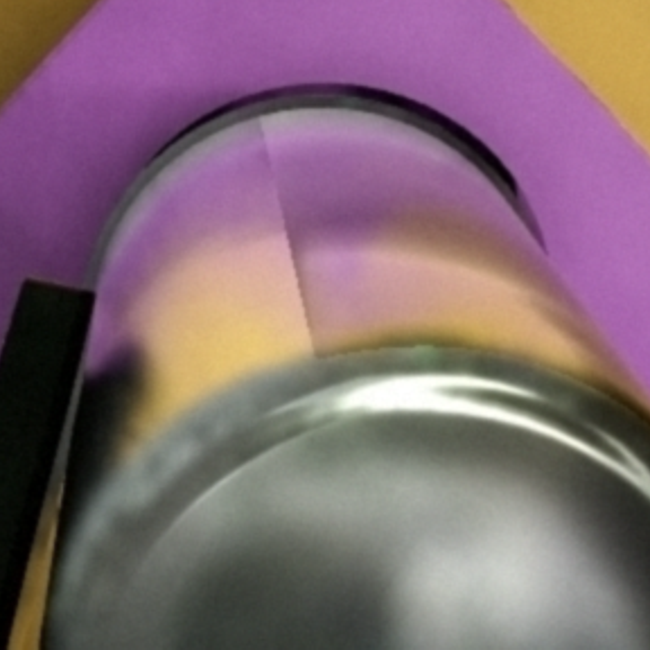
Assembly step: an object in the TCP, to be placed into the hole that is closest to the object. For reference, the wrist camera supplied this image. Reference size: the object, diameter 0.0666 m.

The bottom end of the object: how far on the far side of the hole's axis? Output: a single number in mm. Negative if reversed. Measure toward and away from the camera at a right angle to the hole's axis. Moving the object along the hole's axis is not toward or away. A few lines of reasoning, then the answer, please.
Leading end at x=318, y=330, hole at x=324, y=305
Gap along the axis ≈ 10.5 mm
Pushed straight in, it lands at x=319, y=302
Its miss has a component of 2.4 px nearer to the camera
Scale that way ≈ 6.2 px/mm
Offset = 2.4 / 6.2 = 0.4 mm
Final answer: -0.4
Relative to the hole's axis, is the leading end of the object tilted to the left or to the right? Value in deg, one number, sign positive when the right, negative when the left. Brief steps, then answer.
Leading end at x=318, y=330
50 mm back along its center line: x=352, y=469
If it were straight, that would be at x=310, y=519
The difference has a component of 40.4 px to the right
At about 9.73 px/mm, that's 40.4 / 9.73 = 4.2 mm
Its back end leans asin(4.2 / 50) = 5° that way, so its leading end points to the left
Final answer: -5
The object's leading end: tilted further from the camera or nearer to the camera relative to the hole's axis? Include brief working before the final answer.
Leading end at x=318, y=330
50 mm back along its center line: x=352, y=469
If it were straight, that would be at x=310, y=519
The difference has a component of 48.6 px nearer to the camera
At about 8.55 px/mm, that's 48.6 / 8.55 = 5.7 mm
Its back end leans asin(5.7 / 50) = 7° that way, so its leading end points further from the camera
Final answer: further
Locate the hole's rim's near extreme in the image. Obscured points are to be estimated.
x=332, y=82
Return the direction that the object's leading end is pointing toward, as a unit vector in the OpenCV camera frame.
[-0.05, -0.22, 0.97]
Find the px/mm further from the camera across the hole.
6.2
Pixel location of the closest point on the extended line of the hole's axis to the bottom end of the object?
x=323, y=332
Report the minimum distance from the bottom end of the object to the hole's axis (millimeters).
0.9 mm
